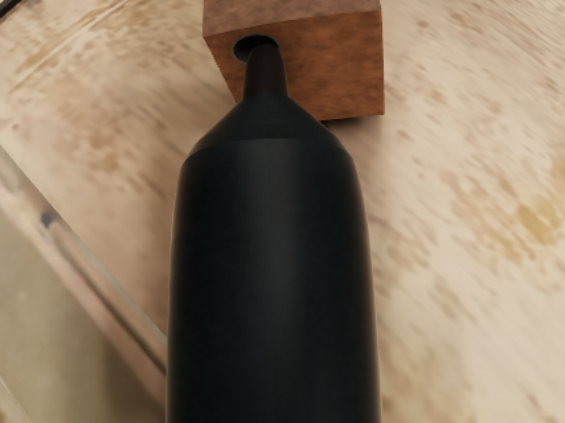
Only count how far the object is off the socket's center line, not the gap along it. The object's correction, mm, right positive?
-3 mm
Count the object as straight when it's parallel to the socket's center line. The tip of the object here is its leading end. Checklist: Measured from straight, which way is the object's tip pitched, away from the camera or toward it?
The tip is pitched 4° away from the camera.
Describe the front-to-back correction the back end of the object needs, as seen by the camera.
Leaning away from the camera
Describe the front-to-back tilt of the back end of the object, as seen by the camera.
Leaning toward the camera
